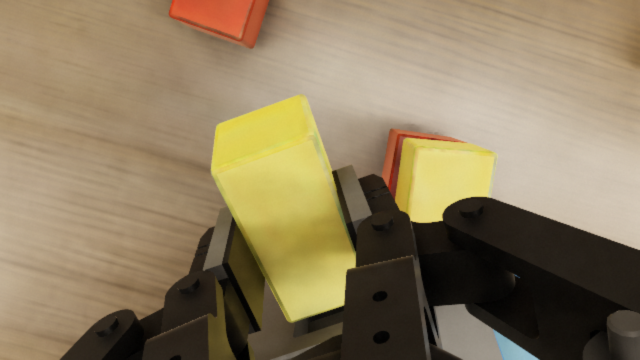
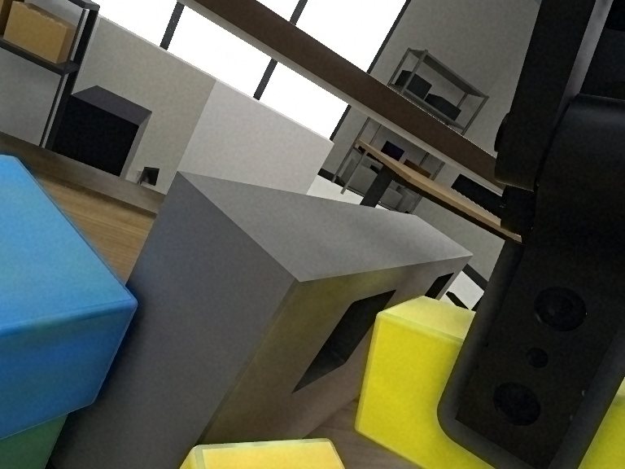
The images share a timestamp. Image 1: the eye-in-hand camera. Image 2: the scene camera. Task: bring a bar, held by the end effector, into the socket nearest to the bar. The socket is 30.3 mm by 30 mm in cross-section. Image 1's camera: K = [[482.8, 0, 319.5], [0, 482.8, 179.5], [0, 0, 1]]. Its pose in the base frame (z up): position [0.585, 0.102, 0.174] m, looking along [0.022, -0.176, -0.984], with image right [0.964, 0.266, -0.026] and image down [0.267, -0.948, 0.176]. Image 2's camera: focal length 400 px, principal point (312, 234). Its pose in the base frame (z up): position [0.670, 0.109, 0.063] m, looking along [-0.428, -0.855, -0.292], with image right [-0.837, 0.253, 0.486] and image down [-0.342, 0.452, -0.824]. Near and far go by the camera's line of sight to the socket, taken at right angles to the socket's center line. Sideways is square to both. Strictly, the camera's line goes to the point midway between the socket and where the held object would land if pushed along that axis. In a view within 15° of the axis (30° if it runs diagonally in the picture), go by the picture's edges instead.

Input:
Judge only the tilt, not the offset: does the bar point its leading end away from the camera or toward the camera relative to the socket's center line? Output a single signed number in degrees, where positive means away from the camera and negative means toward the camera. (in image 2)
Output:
12
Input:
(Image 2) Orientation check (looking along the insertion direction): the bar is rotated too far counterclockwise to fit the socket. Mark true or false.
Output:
True
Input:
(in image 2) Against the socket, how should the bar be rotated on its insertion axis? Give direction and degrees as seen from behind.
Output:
Clockwise 2°
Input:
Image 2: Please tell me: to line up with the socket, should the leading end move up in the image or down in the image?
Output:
Down
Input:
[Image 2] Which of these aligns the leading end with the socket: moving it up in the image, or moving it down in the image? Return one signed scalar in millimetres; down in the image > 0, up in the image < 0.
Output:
4
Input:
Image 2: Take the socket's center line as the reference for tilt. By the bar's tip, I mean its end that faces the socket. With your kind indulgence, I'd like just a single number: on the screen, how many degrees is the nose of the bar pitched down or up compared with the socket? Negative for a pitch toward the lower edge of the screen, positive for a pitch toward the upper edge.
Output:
-19°
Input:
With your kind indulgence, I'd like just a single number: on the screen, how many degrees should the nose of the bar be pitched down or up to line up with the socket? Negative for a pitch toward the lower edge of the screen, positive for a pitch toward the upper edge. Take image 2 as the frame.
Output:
+19°
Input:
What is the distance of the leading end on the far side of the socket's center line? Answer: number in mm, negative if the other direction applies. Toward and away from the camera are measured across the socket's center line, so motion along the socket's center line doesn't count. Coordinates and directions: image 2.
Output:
-2
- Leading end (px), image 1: (325, 280)
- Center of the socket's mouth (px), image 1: (335, 304)
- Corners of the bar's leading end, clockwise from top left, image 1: (282, 266), (357, 241), (375, 297), (288, 326)
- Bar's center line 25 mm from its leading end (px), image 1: (302, 226)
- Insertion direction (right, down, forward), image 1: [0.35, 0.92, 0.16]
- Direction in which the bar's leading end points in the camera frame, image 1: [0.30, 0.80, 0.52]
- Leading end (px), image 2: (388, 355)
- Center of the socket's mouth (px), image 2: (347, 337)
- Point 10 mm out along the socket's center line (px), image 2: (376, 363)
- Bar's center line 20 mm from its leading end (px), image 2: (468, 387)
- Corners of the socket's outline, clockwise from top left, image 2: (352, 302), (397, 288), (344, 363), (290, 394)
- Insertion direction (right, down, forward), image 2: [-0.70, -0.57, 0.44]
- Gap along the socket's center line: 11 mm
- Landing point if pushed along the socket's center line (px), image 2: (355, 325)
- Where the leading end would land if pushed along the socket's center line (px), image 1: (336, 309)
